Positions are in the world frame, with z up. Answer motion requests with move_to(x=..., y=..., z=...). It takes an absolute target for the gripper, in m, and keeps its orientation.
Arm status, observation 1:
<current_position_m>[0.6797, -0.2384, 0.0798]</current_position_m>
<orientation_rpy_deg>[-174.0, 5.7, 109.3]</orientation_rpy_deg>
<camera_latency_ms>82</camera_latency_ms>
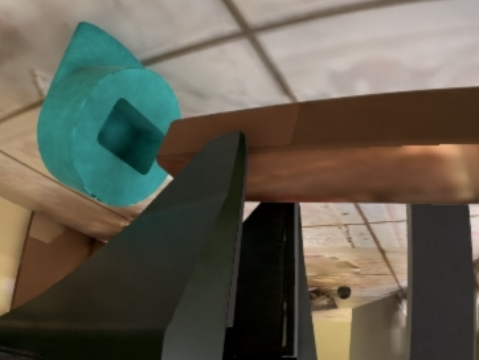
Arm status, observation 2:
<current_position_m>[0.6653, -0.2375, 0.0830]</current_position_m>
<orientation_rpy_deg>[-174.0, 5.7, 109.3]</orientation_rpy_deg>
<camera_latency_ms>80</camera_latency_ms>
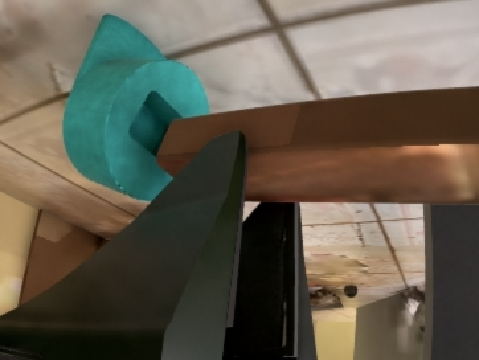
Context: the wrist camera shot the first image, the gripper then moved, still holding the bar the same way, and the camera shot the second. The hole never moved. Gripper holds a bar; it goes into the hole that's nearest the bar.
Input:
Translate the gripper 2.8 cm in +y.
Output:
move_to(x=0.6653, y=-0.2095, z=0.0830)
